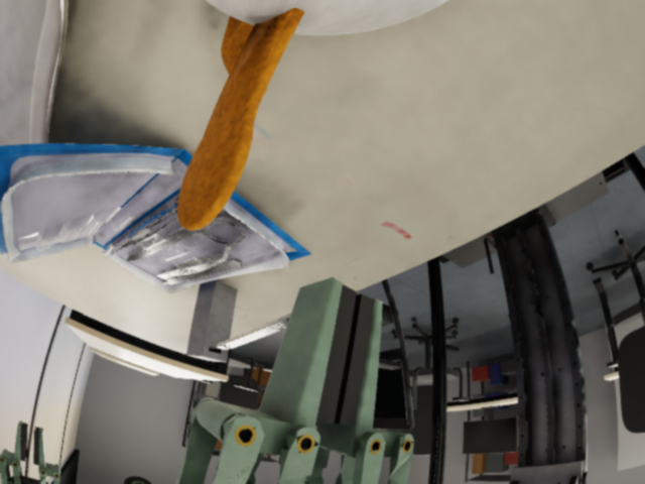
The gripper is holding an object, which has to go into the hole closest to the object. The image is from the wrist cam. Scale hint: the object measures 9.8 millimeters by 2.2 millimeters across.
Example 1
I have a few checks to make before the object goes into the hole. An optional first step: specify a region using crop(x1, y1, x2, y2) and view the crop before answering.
crop(160, 300, 270, 410)
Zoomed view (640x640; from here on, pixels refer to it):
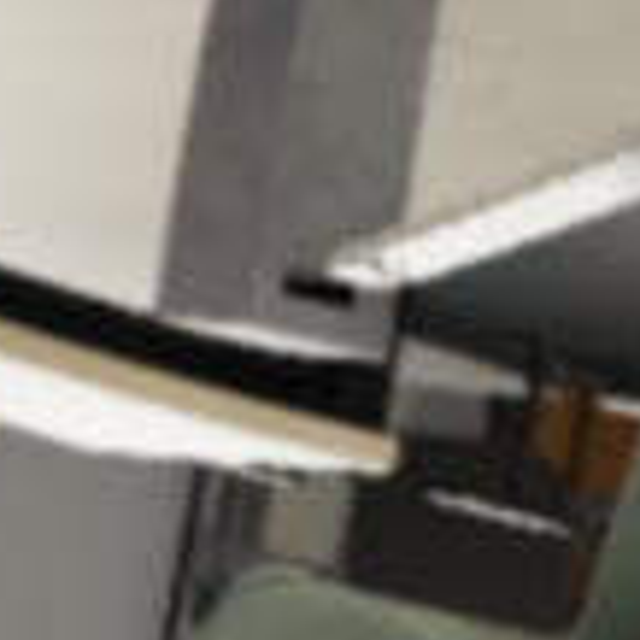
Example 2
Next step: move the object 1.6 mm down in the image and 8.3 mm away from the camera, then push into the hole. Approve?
No. Swing the object's back end 8.6° down in the image and 14.4° away from the camera, pivoting on its leading end. Twist it 2.3° counterclockwise, as seen from its back end. Then make that move, and slide it straight in.
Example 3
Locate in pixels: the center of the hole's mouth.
[319, 286]
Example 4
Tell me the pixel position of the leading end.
[354, 275]
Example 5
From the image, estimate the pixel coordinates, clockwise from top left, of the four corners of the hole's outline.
[286, 260], [356, 280], [352, 311], [281, 292]
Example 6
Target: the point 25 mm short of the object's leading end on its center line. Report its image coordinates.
[438, 243]
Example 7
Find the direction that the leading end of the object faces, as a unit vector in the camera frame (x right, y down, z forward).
[-0.65, 0.43, 0.63]
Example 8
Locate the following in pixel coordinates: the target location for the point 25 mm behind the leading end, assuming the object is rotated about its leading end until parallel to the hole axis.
[486, 276]
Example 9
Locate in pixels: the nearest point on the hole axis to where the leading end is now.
[406, 288]
